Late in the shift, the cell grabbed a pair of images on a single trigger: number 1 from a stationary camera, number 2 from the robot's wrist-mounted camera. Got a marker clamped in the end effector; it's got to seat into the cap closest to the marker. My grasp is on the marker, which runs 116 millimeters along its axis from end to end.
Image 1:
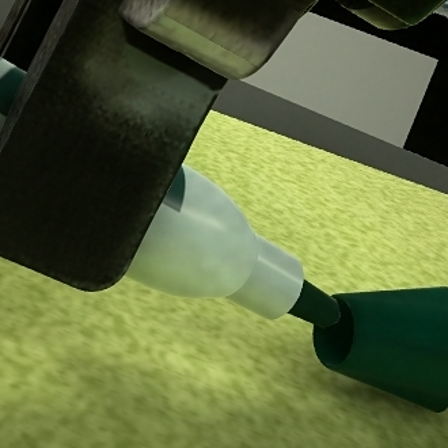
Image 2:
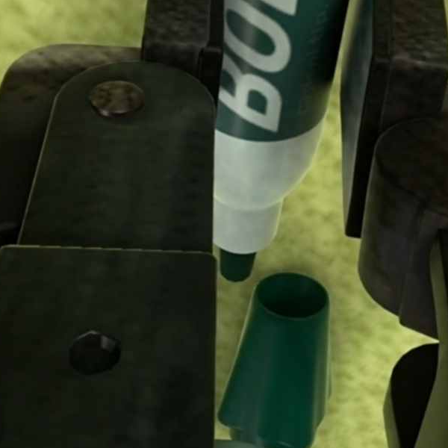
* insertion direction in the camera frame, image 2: [-0.14, 0.90, 0.42]
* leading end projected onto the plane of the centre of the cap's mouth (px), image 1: (379, 325)

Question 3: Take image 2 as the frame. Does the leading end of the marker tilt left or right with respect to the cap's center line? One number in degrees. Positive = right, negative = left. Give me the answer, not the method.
-1
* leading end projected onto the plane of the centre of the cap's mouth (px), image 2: (229, 320)
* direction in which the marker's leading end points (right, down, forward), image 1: [0.79, 0.48, 0.38]

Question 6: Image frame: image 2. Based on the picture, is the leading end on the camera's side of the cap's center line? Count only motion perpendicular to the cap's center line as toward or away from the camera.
yes
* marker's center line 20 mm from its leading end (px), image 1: (238, 265)

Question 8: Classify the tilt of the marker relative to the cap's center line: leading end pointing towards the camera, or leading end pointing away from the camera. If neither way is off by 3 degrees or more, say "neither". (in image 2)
away
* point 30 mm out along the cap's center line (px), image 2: (316, 129)
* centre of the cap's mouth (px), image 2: (292, 295)
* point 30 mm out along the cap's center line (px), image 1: (170, 305)
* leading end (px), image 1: (336, 317)
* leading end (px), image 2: (234, 277)
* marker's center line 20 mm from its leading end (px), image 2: (246, 186)
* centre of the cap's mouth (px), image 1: (333, 331)

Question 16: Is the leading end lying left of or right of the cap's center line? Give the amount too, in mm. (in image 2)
9.0 mm left
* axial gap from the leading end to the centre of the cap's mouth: 8.0 mm

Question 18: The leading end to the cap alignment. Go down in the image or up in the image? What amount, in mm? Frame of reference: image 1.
2.1 mm down
